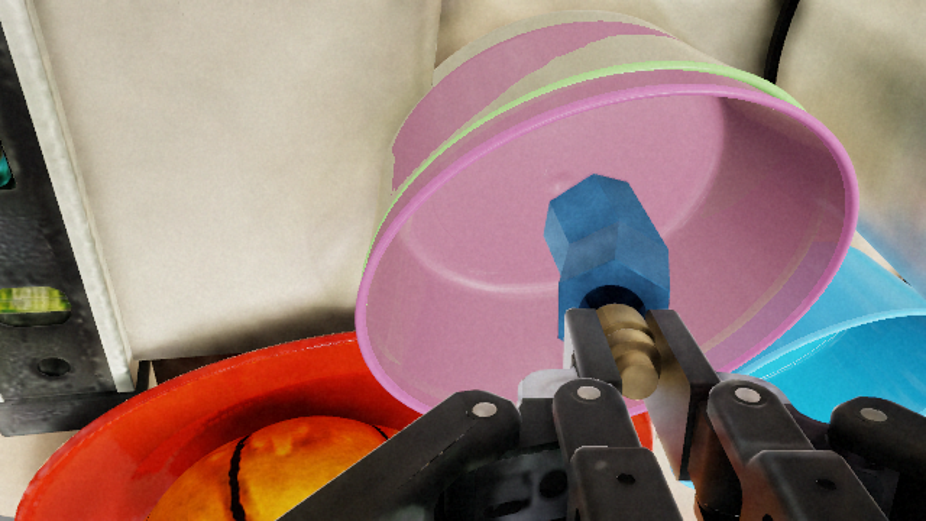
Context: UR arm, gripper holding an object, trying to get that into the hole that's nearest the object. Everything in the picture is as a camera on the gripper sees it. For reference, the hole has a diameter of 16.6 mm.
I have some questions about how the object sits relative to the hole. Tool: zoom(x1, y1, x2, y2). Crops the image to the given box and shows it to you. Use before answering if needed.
zoom(520, 250, 690, 420)
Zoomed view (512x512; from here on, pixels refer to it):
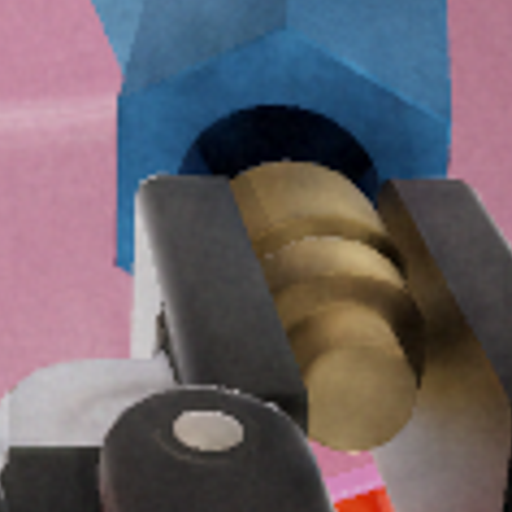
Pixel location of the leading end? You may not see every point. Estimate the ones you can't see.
(282, 251)
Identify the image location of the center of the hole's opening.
(277, 199)
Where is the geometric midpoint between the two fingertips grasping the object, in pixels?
(291, 288)
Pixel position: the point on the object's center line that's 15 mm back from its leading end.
(325, 337)
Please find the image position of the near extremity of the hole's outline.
(287, 105)
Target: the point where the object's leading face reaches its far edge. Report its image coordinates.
(275, 341)
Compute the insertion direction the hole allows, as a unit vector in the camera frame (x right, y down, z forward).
[0.24, -0.39, 0.89]
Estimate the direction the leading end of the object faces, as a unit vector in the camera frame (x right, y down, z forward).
[-0.01, -0.31, 0.95]
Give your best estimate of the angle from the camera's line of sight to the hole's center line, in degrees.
28
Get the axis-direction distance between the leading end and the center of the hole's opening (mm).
4.6
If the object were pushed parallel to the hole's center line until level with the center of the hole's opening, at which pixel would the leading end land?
(285, 223)
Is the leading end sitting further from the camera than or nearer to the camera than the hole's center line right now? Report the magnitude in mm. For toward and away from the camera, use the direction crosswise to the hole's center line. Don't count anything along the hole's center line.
2.1 mm further
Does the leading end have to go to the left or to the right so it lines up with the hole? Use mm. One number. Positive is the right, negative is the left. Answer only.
-0.8
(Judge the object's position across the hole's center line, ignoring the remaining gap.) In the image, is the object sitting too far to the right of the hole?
Yes
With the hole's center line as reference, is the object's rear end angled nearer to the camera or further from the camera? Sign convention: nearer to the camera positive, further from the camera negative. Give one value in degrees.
+6
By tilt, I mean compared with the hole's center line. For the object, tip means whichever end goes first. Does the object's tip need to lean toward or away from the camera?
It needs to lean toward the camera.
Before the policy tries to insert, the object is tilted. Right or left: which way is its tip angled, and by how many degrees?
Left, 14 degrees
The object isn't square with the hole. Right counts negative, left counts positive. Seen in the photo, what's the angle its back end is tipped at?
-14°
